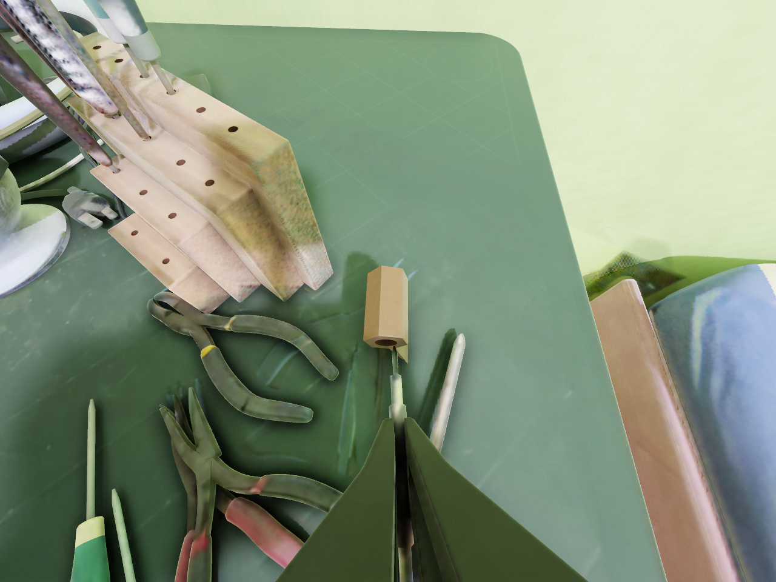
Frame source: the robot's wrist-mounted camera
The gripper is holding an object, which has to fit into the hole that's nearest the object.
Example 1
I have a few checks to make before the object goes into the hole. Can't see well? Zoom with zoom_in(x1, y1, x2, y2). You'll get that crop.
zoom_in(350, 320, 450, 420)
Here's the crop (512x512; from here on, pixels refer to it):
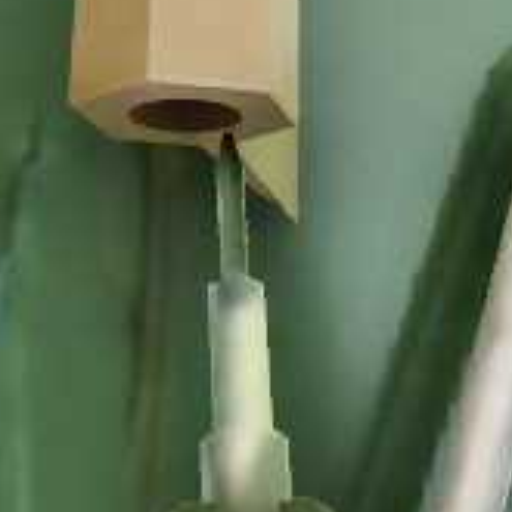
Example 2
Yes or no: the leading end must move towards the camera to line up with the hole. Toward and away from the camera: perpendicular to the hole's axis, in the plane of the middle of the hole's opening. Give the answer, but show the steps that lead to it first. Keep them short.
Leading end at (227, 133), hole at (185, 116)
Gap along the axis ≈ 0.4 mm
Pushed straight in, it lands at (227, 128)
Its miss has a component of 11.4 px away from the camera
Scale that way ≈ 3.63 px/mm
Offset = 11.4 / 3.63 = 3.1 mm
Final answer: Yes
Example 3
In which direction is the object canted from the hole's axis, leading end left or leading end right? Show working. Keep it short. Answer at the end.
Leading end at (227, 133)
20 mm back along its center line: (241, 395)
If it were straight, that would be at (223, 396)
The difference has a component of 17.6 px right
At about 13.49 px/mm, that's 17.6 / 13.49 = 1.3 mm
Its tail end leans asin(1.3 / 20) = 4° that way, so its leading end points left
Final answer: Left
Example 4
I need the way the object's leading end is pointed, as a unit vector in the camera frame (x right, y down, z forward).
[-0.04, -0.88, 0.48]
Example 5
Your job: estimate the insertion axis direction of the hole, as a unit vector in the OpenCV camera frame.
[0.03, -0.89, 0.46]
